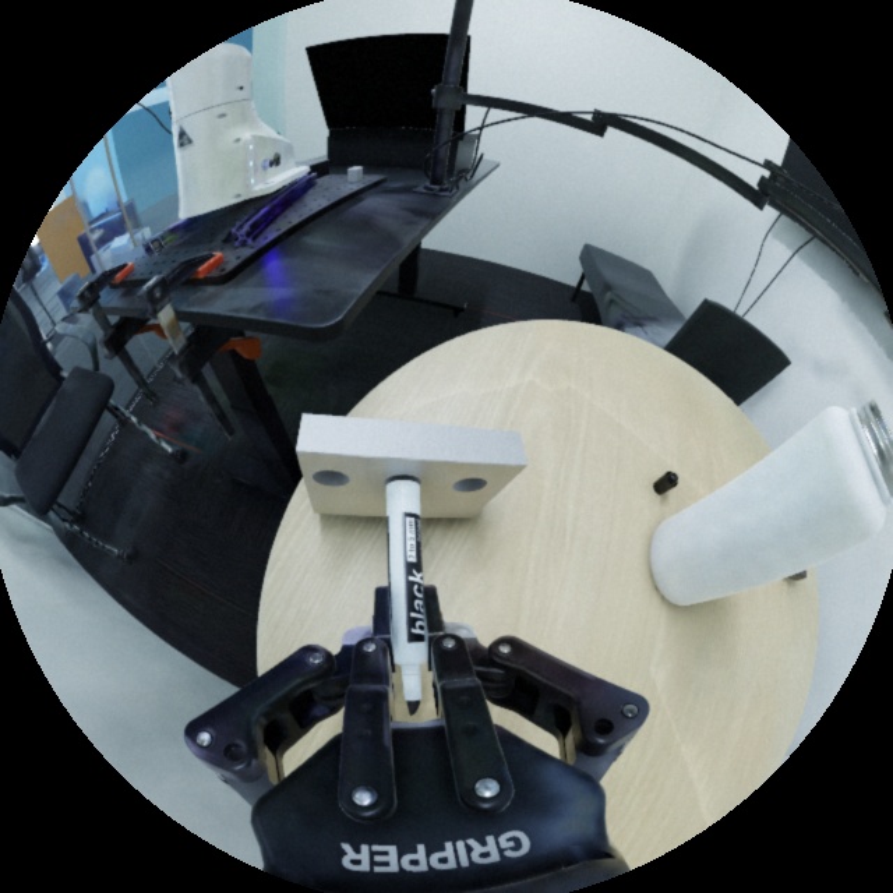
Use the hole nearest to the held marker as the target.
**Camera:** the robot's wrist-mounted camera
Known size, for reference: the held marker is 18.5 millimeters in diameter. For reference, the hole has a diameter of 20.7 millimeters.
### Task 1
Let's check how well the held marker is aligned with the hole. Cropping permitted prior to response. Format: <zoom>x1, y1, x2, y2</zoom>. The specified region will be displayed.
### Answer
<zoom>280, 390, 490, 600</zoom>
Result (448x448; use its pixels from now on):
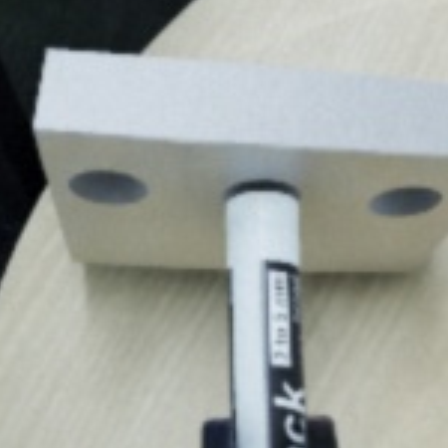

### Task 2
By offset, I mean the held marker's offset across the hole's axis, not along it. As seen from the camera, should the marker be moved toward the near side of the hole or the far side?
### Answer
far

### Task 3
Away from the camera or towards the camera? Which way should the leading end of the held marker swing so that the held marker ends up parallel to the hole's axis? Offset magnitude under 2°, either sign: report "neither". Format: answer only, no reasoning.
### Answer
neither
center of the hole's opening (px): (261, 197)
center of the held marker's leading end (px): (262, 205)
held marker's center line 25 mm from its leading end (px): (264, 299)
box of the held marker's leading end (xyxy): [226, 189, 298, 219]
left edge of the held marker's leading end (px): (226, 205)
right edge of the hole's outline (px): (300, 196)
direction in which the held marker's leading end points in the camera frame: [-0.07, -0.86, 0.51]
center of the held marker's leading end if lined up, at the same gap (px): (261, 209)
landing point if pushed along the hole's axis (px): (262, 192)
